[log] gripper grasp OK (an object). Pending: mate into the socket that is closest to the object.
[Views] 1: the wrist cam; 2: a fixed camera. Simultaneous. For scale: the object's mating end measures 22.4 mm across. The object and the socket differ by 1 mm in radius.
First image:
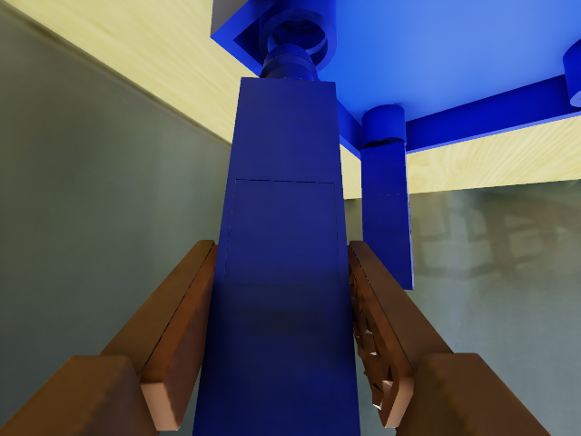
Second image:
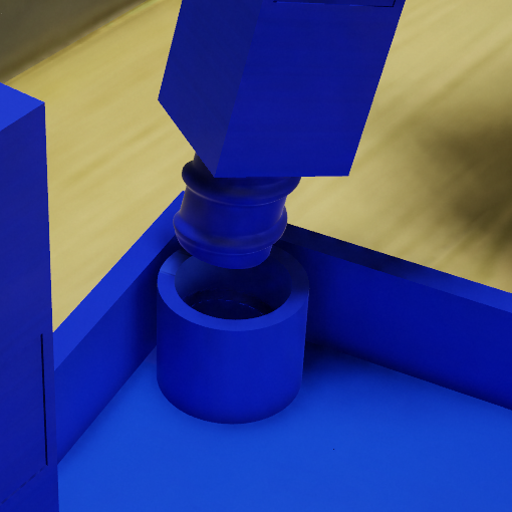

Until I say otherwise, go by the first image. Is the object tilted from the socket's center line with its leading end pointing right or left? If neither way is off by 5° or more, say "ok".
ok
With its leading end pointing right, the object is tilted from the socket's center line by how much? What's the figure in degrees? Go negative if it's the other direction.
0
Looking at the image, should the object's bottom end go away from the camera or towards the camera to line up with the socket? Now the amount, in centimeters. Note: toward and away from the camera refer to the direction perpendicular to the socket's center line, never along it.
Towards, 0.14 cm
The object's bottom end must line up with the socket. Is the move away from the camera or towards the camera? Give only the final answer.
Towards
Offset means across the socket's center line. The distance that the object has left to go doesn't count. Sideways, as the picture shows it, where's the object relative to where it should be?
Too far left
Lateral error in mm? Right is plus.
-3.6 mm
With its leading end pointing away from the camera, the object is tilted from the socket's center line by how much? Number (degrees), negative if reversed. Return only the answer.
+13
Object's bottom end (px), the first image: (288, 68)
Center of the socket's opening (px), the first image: (297, 48)
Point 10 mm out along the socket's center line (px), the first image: (297, 70)
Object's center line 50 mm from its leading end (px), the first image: (284, 174)
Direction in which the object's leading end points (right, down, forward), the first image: [0.02, -0.93, 0.37]
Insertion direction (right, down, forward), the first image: [0.02, -0.99, 0.15]
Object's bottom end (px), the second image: (221, 242)
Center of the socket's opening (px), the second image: (233, 282)
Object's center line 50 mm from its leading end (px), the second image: (283, 23)
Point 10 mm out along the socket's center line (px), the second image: (235, 243)
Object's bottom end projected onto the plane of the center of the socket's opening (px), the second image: (219, 273)
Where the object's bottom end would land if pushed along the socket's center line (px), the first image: (288, 51)
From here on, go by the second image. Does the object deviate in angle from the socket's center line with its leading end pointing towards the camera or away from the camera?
Towards
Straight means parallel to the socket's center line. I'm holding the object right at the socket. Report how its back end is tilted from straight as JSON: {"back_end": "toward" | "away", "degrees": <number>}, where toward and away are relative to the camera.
{"back_end": "away", "degrees": 6}
